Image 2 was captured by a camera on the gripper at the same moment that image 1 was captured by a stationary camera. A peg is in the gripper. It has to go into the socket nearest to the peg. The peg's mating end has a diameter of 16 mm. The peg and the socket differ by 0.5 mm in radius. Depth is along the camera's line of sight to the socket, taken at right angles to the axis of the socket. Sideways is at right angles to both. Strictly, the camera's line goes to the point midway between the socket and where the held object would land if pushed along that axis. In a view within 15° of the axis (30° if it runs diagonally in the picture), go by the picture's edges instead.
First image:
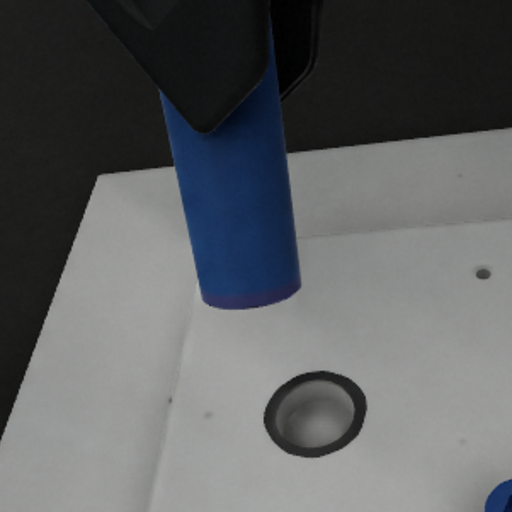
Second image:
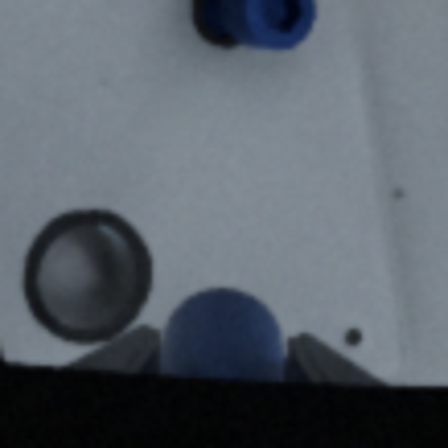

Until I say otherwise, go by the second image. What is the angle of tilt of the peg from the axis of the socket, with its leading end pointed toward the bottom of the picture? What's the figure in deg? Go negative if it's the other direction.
-16
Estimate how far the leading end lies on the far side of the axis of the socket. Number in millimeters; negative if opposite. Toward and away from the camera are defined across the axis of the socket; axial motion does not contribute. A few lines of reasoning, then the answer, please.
The second image: leading end at (222, 343), socket at (89, 277)
The first image: leading end at (252, 293), socket at (314, 412)
Let g be the gap along the axis, d the offset away from the second image's camera, and s the offset downward in the second image
s ≈ 1.2 mm
In the second image it looks 19.8 mm out along the axis: 0.41 g + 0.91 d - 0.01 s = 19.8
In the first image it looks 21.0 mm out along the axis: 0.57 g - 0.49 d + 0.66 s = 21.0
Solving: g = 39.0 mm, d = 4.2 mm
=> 4.2
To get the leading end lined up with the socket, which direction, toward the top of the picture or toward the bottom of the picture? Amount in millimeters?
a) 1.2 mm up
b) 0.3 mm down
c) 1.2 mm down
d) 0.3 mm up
a
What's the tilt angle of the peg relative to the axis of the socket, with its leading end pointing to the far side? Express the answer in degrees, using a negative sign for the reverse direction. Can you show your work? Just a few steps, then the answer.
Leading end at (222, 343)
10 mm back along its center line: (222, 366)
If it were straight, that would be at (258, 358)
The difference has a component of 25.7 px to the near side
At about 6.73 px/mm, that's 25.7 / 6.73 = 3.8 mm
Its tail end leans asin(3.8 / 10) = 22° that way, so its leading end points to the far side
=> 22
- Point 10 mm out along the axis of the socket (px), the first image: (306, 385)
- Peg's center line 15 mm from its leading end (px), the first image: (236, 194)
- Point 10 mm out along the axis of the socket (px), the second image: (114, 288)
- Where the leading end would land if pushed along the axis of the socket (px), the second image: (108, 294)
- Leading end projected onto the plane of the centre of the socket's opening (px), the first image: (297, 423)
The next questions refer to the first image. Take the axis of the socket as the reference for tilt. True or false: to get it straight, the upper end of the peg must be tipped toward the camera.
True
